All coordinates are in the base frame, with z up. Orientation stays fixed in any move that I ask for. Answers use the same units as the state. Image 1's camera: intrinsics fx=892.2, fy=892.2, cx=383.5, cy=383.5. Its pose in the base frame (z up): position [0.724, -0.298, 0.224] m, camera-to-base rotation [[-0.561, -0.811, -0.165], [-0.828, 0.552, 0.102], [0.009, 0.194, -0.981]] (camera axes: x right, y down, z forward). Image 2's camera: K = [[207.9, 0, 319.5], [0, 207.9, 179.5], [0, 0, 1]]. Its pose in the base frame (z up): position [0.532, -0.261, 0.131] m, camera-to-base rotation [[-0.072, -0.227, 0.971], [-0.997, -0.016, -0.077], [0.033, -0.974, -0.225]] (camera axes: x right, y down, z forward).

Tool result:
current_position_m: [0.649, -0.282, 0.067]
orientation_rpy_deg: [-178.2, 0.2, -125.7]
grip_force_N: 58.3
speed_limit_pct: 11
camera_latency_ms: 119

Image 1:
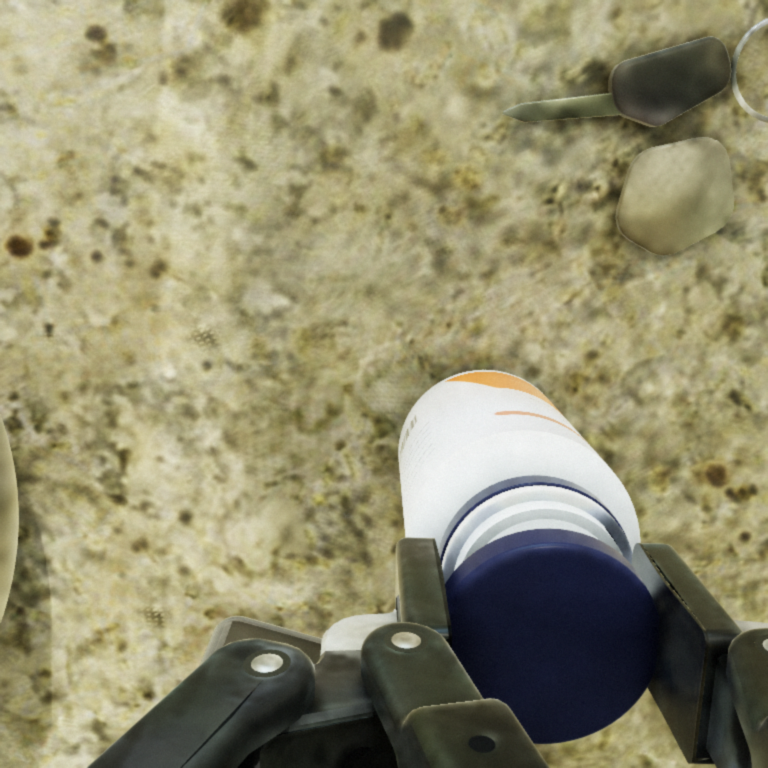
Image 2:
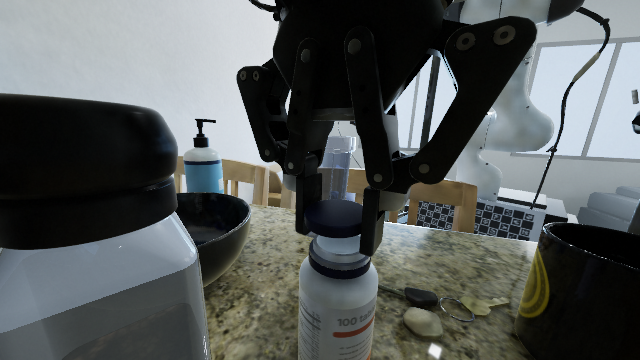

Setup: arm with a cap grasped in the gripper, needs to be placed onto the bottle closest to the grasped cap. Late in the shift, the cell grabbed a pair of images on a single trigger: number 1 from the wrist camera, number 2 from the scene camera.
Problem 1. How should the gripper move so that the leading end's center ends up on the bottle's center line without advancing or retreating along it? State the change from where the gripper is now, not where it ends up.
[-0.001, -0.003, 0.000]

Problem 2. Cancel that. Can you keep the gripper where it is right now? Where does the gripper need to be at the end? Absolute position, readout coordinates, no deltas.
[0.649, -0.282, 0.067]
